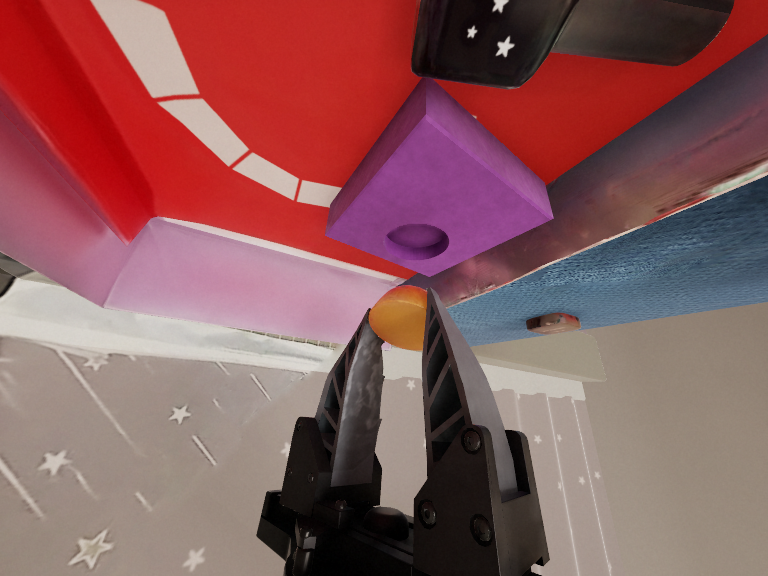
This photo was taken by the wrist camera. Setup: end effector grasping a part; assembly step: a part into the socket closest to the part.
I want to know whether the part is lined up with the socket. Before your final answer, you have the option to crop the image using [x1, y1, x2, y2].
[320, 180, 520, 380]
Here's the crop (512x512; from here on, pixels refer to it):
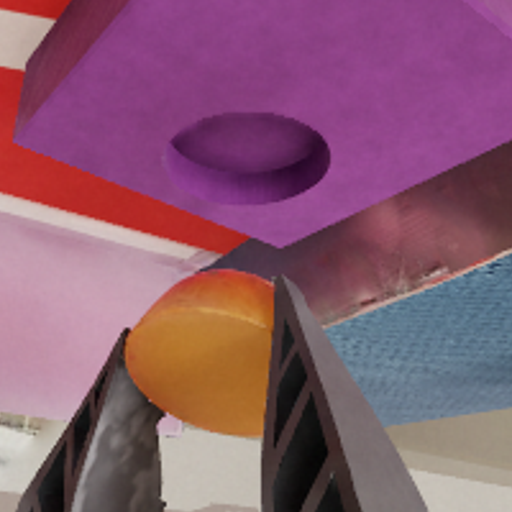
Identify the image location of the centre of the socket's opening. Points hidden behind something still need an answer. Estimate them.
(245,164)
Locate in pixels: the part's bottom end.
(235,318)
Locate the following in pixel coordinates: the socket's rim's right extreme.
(330,163)
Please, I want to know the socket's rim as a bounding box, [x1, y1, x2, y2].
[162, 112, 331, 205]
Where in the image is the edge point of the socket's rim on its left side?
(162,164)
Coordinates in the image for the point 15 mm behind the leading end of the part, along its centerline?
(220,373)
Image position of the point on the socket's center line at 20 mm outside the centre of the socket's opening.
(244,240)
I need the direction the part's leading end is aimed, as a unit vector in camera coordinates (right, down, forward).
[0.28, -0.68, 0.67]
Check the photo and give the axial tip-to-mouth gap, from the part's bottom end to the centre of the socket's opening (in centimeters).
3.7 cm
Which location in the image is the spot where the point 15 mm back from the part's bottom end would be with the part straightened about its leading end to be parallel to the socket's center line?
(234,387)
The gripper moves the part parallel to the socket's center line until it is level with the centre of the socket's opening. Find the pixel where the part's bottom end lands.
(238,171)
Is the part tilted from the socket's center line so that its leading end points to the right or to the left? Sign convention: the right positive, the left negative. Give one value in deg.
11
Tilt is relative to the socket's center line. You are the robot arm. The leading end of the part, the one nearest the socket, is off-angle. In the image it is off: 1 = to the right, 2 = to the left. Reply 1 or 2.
1
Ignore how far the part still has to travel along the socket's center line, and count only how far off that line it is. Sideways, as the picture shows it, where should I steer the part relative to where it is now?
Further right
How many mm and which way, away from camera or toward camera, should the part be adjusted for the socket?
3 mm toward the camera.
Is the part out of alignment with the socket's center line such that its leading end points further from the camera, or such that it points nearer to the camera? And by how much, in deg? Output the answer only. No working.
Further, 22 degrees
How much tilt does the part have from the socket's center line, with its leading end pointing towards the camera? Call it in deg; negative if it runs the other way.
-22
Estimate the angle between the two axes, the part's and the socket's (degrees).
25 degrees
